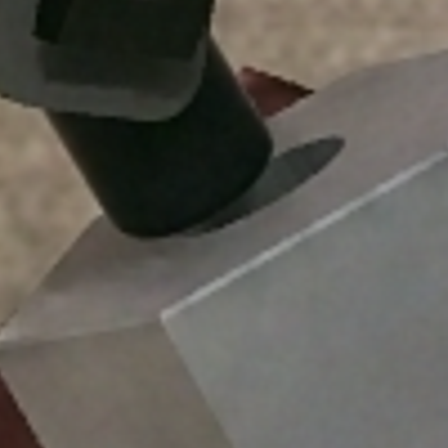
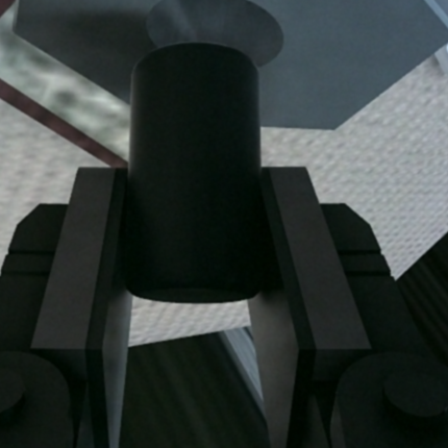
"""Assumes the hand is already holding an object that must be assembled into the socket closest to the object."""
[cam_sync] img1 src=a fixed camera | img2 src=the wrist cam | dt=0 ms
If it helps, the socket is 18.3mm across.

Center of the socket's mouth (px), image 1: (259, 186)
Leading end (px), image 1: (199, 191)
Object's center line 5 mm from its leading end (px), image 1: (173, 149)
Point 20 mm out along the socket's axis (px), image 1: (156, 7)
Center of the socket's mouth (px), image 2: (214, 35)
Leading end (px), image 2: (195, 68)
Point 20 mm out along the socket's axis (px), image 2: (188, 172)
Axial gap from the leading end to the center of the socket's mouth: 2.4 mm
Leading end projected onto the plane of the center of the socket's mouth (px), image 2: (198, 52)
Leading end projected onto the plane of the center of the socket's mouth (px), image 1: (211, 213)
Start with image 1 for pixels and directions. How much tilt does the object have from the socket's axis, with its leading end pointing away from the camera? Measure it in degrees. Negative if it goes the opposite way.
10
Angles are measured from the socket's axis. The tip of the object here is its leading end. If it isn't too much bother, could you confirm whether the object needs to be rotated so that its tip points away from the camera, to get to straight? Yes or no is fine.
No
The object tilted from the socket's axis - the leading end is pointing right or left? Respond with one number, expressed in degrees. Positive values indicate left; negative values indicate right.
-1
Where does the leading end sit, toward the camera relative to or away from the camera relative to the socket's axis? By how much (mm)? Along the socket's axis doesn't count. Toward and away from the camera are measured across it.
Away, 0.3 mm
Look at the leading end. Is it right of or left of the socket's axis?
Left
